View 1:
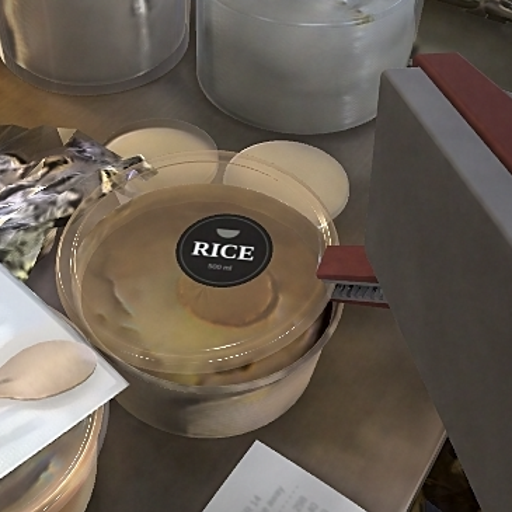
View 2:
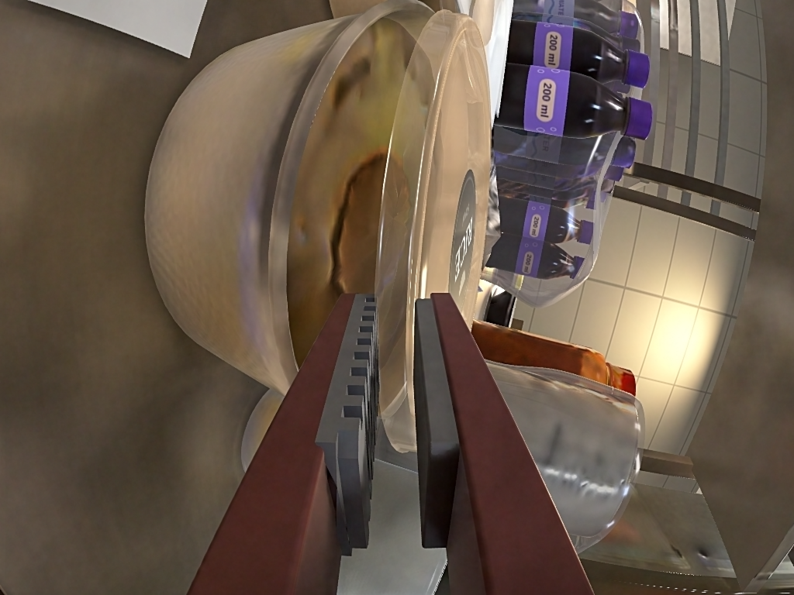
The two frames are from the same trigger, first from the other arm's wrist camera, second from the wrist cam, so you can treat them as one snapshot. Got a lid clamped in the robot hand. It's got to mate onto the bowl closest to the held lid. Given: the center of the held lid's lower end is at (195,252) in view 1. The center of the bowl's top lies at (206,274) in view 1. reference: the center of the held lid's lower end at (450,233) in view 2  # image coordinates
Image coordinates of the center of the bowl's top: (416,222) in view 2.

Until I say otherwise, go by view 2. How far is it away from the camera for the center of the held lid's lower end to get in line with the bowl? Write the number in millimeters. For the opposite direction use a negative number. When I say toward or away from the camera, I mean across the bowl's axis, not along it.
-8
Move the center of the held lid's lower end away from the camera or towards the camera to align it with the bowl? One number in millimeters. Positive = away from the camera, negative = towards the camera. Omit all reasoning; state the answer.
-8
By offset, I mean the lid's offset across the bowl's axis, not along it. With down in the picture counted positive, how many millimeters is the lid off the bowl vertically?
2 mm
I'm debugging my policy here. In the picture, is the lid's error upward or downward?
Downward
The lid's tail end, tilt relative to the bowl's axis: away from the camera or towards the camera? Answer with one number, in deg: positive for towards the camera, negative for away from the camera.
-4
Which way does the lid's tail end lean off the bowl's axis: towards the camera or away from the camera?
Away
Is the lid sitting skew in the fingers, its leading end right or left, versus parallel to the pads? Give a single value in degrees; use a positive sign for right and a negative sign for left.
-72
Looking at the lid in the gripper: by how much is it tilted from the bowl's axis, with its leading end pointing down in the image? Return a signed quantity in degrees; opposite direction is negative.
5
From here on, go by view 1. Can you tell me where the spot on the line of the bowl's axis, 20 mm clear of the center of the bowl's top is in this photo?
(207,248)
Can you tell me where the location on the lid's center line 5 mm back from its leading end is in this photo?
(194,246)
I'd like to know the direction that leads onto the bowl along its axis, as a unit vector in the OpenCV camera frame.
[0.03, 0.71, 0.70]
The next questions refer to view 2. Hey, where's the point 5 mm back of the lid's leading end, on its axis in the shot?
(464,235)
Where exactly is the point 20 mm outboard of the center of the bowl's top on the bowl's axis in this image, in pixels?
(473,233)
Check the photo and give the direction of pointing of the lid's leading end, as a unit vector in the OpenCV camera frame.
[-0.95, -0.14, 0.27]
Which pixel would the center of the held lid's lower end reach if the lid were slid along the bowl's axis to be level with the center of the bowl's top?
(422,228)
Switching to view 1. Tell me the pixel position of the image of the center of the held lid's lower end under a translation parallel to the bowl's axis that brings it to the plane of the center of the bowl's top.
(195,265)
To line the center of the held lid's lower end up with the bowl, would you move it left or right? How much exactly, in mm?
Right, 6 mm
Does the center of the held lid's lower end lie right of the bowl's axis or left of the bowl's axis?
Left
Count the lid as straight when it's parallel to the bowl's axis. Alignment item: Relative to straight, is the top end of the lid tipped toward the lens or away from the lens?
The top end is tipped 2° toward the lens.
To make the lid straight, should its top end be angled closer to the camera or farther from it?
It should be angled farther from the camera.
